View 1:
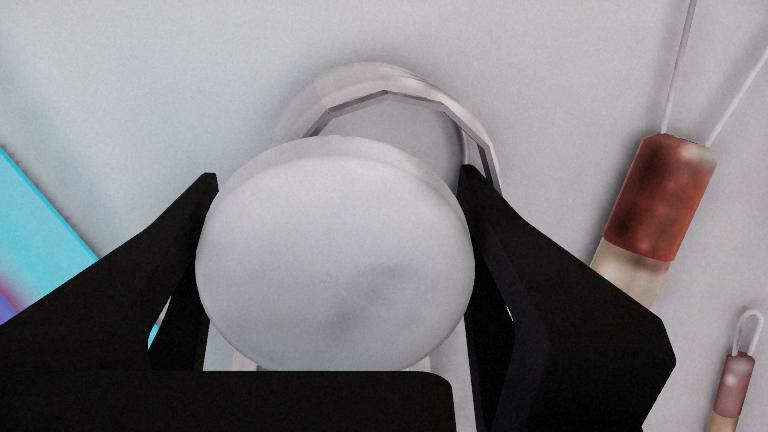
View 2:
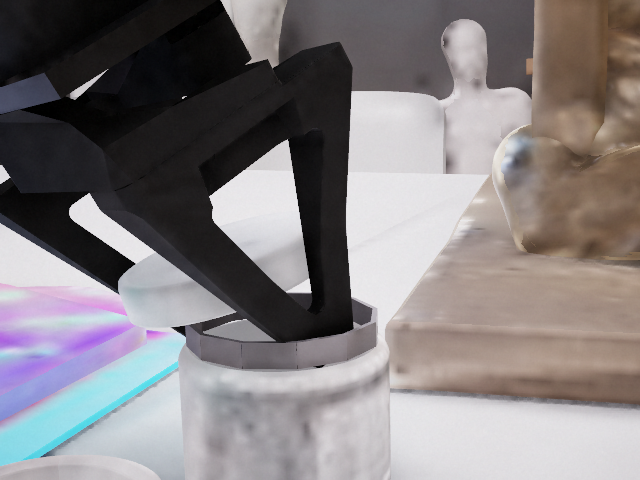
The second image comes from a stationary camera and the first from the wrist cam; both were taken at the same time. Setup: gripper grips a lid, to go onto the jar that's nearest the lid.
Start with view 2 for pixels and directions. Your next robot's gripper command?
Swing the lid's rear end 15 deg right and 3 deg to the far side, pivoting on its leading end. Shift the lid 14.3 mm right and 7.5 mm to the near side. Then guide it straight on.
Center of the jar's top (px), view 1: [392, 209]
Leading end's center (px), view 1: [337, 255]
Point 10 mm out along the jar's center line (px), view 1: [399, 221]
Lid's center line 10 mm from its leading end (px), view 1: [336, 282]
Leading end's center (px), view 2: [230, 281]
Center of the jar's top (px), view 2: [282, 314]
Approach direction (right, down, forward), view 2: [0.03, 0.98, 0.19]
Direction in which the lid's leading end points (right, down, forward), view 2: [0.29, 0.93, 0.24]
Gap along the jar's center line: 8.5 mm
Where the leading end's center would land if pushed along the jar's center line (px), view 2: [232, 310]
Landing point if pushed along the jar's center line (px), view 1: [334, 243]
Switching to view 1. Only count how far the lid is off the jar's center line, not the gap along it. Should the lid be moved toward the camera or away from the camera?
toward the camera
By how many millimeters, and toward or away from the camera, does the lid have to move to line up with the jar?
3.1 mm toward the camera.
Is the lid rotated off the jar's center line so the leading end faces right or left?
Right
